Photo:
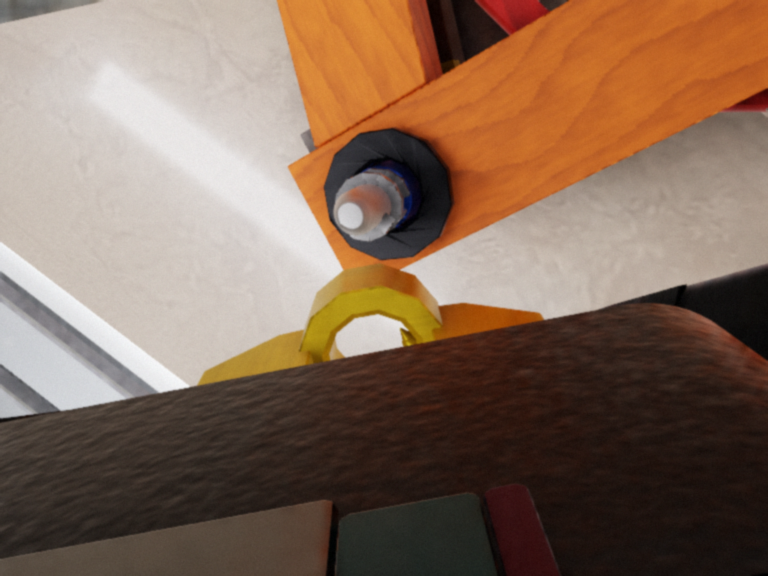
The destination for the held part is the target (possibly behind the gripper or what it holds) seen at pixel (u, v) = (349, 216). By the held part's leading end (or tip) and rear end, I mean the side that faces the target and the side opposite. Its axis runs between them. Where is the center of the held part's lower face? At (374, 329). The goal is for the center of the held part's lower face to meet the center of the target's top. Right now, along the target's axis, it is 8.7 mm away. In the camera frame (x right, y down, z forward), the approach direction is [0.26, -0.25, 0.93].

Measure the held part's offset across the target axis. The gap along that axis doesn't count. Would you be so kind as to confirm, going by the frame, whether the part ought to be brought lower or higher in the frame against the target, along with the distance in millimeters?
Higher, 17.1 mm
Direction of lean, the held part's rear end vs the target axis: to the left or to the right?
Right
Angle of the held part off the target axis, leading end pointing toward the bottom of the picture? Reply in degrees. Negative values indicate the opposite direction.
-1
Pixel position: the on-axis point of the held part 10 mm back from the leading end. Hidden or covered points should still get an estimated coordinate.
(374, 350)
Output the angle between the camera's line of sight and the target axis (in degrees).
20°
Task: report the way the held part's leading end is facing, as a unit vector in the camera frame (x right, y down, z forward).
[-0.01, -0.27, 0.96]
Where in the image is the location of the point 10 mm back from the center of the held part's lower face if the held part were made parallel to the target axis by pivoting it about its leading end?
(356, 348)
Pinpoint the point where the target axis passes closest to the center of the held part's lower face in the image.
(333, 225)
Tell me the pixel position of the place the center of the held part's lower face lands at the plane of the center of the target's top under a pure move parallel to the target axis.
(388, 314)
